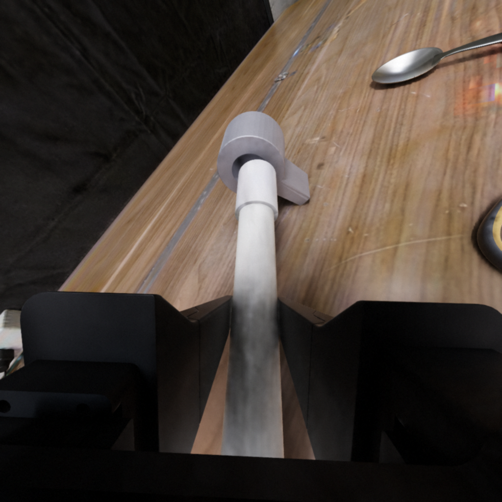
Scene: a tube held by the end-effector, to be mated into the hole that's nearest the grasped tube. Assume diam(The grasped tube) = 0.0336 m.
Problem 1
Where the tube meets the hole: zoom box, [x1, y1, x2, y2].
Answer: [150, 110, 390, 350]
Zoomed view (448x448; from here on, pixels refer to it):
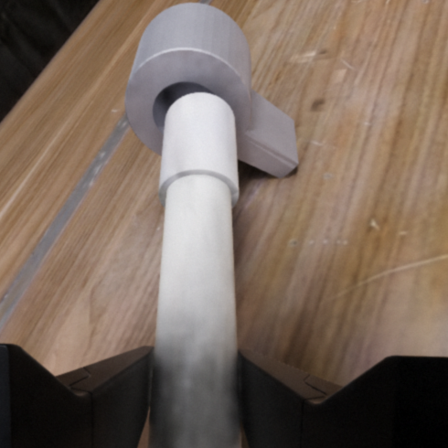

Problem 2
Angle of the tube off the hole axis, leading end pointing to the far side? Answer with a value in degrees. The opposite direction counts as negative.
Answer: -1

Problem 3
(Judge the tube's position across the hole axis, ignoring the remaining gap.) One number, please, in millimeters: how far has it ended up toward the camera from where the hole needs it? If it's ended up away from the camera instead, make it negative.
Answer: +1.0 mm

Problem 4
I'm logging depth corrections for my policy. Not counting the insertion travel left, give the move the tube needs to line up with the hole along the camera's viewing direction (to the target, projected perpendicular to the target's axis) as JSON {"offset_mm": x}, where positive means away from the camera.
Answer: {"offset_mm": 1.0}

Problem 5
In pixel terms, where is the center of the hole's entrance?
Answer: [187, 116]

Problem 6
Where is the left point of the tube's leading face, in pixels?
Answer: [164, 121]

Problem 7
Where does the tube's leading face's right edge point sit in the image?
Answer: [234, 128]

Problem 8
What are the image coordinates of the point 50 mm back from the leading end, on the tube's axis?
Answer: [198, 209]

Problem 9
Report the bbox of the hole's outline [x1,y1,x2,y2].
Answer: [152, 81, 223, 144]

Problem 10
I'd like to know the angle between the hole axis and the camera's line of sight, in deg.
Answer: 37 degrees

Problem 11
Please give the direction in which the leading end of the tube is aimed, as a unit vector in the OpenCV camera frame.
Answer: [0.03, -0.89, 0.45]

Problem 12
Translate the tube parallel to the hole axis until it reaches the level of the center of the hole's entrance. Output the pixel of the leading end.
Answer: [200, 116]
